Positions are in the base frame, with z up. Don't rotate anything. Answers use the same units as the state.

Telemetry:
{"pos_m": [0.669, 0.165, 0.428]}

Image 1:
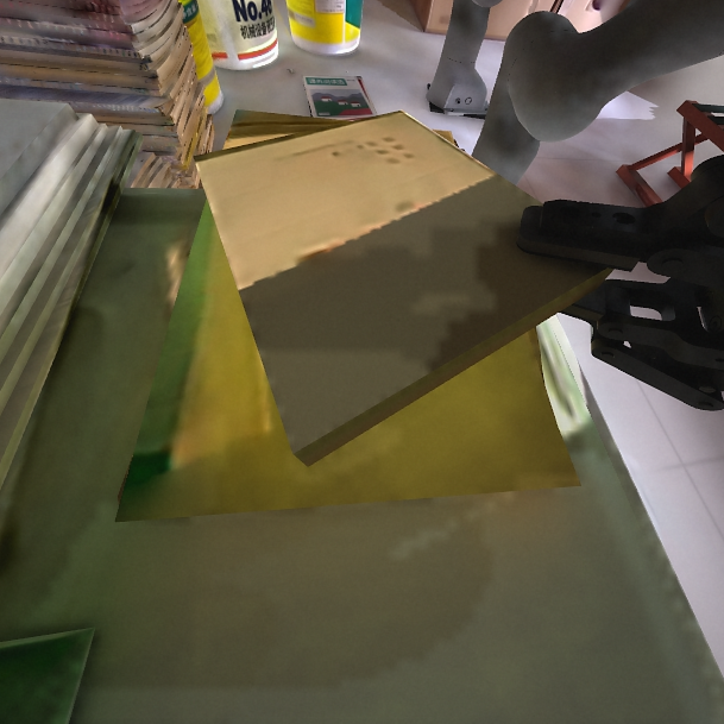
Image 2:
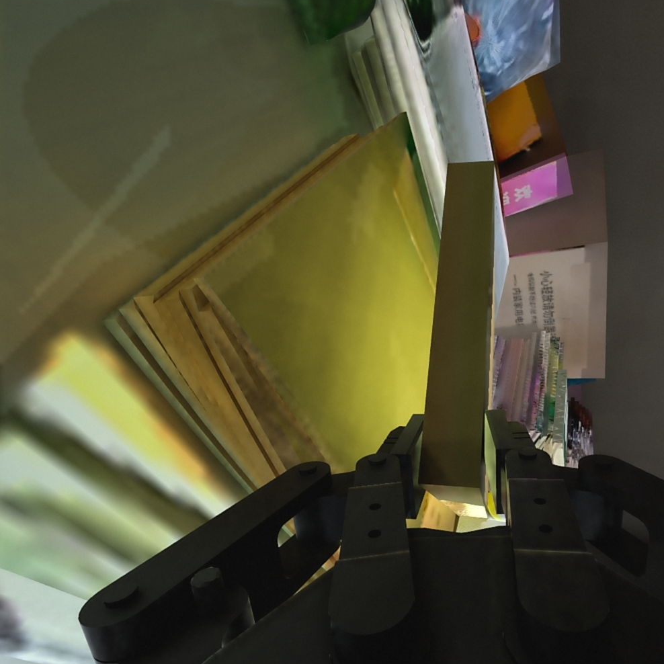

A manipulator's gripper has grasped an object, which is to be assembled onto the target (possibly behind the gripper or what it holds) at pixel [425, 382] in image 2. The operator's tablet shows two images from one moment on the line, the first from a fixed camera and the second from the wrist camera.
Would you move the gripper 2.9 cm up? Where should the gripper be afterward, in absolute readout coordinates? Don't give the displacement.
[0.669, 0.165, 0.457]
